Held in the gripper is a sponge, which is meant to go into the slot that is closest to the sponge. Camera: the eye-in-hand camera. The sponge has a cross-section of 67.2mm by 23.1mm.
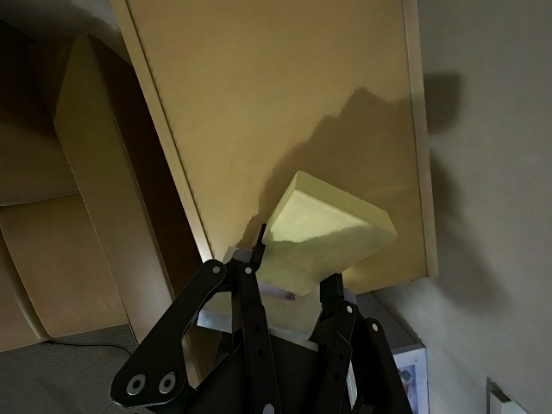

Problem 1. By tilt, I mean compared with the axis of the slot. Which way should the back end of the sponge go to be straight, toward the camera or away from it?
Away from the camera, by 15°.
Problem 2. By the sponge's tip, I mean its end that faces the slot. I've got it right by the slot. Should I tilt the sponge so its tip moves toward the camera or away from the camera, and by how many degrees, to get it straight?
Tip toward the camera, 15°
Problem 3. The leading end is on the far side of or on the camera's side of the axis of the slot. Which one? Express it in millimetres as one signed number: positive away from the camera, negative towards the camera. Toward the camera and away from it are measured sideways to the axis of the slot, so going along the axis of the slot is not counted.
-13.6
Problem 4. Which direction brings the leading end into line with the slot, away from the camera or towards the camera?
away
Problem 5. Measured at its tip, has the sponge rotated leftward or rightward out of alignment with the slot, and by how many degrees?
Leftward, 10°
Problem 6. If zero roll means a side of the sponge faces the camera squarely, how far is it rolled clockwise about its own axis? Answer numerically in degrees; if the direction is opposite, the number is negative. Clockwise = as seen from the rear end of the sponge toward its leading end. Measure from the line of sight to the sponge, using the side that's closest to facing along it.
-31
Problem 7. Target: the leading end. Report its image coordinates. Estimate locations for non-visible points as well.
x=274, y=275
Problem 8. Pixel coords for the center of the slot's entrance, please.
x=266, y=282
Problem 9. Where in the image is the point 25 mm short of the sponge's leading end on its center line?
x=284, y=265
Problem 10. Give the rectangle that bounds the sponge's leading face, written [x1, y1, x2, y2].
[241, 254, 303, 297]
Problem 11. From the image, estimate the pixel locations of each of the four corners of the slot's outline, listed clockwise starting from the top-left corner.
x=239, y=265, x=293, y=280, x=295, y=301, x=233, y=284
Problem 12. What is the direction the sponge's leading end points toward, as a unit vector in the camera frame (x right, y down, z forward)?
[-0.38, 0.65, 0.66]
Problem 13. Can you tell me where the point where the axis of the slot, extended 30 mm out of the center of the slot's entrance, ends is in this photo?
x=274, y=265
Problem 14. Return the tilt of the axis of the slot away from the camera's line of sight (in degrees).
41
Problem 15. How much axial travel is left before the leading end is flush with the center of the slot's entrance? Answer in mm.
30.9 mm
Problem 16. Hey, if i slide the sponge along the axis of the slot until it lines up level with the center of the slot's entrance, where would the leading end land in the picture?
x=266, y=293
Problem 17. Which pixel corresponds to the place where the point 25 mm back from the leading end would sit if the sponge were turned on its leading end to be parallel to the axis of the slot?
x=282, y=258
